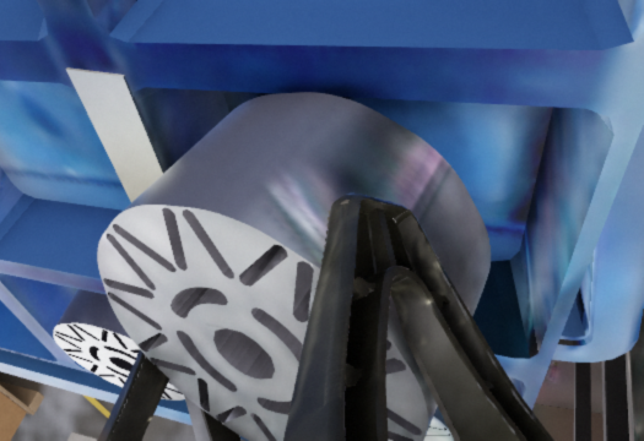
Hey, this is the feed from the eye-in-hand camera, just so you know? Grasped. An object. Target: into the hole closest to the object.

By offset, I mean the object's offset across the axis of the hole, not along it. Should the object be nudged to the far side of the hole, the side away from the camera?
Yes

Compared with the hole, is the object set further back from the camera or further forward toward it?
Further forward

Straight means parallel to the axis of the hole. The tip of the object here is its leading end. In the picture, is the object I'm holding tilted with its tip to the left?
No

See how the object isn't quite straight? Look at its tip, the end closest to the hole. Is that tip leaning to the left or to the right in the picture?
Right

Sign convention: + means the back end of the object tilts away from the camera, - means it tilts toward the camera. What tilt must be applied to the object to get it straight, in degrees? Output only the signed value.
+7

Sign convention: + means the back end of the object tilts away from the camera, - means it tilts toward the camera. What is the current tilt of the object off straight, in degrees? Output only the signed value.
-7

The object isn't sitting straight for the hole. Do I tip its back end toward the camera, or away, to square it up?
Away

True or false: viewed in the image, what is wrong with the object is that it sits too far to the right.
False

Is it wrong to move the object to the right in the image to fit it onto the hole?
No
